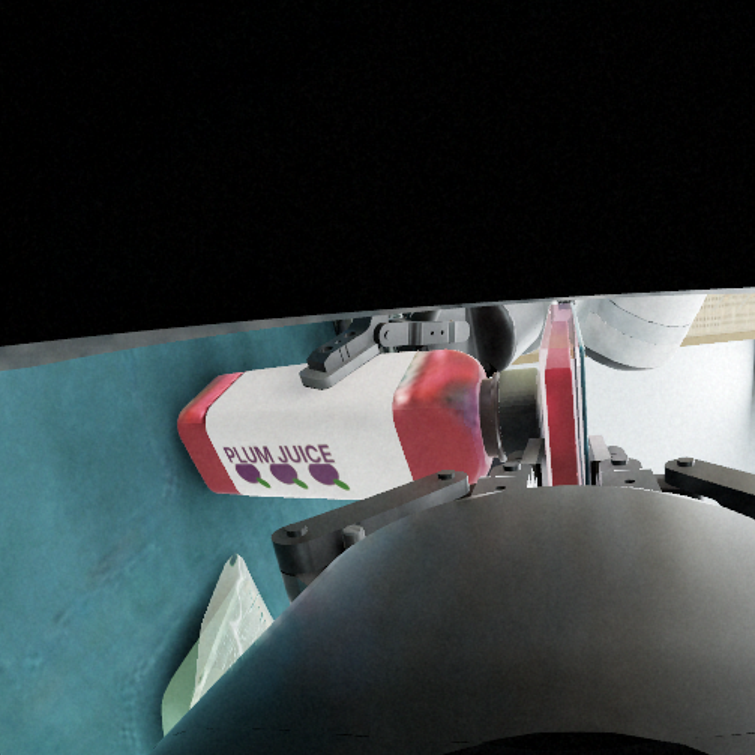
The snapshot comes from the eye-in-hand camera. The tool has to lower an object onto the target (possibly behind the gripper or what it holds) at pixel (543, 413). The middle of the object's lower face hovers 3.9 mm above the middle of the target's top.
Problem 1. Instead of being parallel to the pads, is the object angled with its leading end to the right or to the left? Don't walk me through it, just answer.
Left

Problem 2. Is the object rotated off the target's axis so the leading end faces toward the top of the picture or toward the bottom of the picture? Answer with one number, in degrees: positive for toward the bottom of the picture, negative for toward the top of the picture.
-1.3

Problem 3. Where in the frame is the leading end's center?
(552, 413)

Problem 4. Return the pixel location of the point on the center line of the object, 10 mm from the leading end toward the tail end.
(573, 412)

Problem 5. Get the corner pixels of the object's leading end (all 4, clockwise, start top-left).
(549, 304), (558, 444), (555, 580), (538, 350)

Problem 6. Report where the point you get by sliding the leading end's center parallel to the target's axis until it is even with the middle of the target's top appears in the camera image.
(543, 414)

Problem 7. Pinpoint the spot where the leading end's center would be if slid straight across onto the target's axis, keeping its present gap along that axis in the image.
(551, 413)

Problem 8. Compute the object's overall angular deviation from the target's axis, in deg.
1.3°
